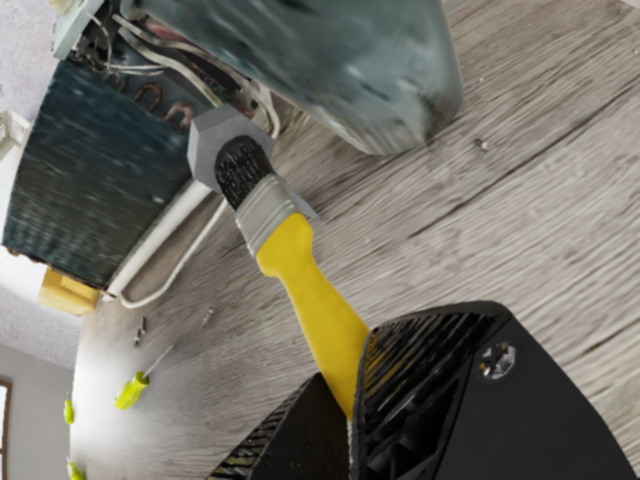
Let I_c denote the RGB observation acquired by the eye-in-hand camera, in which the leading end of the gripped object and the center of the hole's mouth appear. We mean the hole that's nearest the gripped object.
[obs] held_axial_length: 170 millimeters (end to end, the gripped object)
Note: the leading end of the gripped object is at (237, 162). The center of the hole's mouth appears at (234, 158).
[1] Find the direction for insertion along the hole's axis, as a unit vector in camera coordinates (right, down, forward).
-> [-0.45, -0.53, 0.72]
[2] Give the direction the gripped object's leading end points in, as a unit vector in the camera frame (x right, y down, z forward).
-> [-0.46, -0.67, 0.59]
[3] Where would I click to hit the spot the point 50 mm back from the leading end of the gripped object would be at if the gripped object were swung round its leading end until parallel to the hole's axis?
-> (269, 206)
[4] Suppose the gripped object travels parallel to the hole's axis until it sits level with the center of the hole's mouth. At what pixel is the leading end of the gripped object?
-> (230, 152)
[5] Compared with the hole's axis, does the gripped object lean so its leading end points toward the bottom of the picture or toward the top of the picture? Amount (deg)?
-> up, 10.8 degrees
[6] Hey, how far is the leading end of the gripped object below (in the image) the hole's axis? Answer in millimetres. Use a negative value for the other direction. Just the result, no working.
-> -4.2
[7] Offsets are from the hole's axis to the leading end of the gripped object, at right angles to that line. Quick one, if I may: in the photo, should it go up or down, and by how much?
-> Down, 4.2 mm
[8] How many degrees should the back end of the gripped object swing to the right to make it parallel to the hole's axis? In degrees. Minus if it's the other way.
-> -0.8
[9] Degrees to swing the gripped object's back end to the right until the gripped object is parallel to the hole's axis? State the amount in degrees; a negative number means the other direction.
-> -0.8
